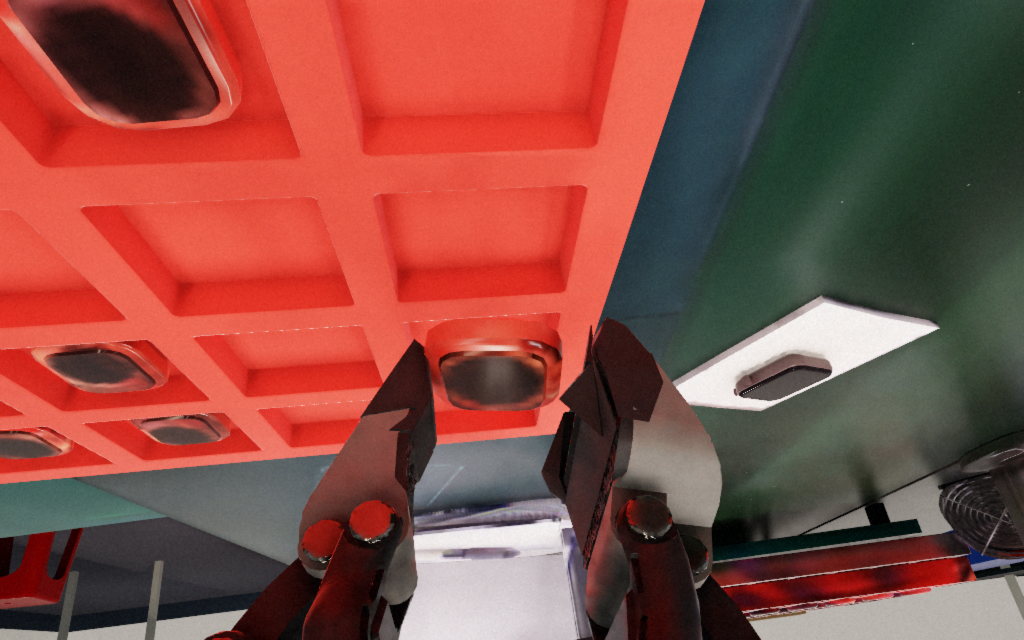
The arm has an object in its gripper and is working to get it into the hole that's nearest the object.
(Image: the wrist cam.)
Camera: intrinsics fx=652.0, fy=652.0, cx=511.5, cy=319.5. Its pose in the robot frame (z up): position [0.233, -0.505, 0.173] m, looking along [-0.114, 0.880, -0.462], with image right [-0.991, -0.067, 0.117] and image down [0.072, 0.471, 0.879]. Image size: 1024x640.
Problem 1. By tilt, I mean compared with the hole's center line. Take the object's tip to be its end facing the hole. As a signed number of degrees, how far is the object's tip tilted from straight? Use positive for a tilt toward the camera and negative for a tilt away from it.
-3°
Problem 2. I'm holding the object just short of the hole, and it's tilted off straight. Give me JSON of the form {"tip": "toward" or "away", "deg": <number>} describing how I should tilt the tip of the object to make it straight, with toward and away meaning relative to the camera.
{"tip": "toward", "deg": 3}
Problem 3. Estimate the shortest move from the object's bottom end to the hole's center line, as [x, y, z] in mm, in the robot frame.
[0.4, -0.8, 0.0]
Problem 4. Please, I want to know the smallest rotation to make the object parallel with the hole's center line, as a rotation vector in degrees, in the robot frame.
[-2, -8, 0]
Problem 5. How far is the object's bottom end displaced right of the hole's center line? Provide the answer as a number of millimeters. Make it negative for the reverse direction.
0.3
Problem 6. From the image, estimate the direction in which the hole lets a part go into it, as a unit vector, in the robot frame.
[0.00, 0.00, -1.00]
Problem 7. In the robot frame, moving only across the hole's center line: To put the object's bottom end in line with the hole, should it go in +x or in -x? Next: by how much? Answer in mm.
+x, 0.4 mm
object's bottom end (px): (495, 351)
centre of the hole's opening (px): (482, 251)
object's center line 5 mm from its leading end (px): (494, 369)
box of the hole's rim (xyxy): [373, 184, 594, 304]
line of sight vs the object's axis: 62 degrees
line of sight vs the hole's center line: 56 degrees
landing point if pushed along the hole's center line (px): (483, 252)
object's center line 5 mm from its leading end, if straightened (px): (497, 369)
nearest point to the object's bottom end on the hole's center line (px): (493, 350)
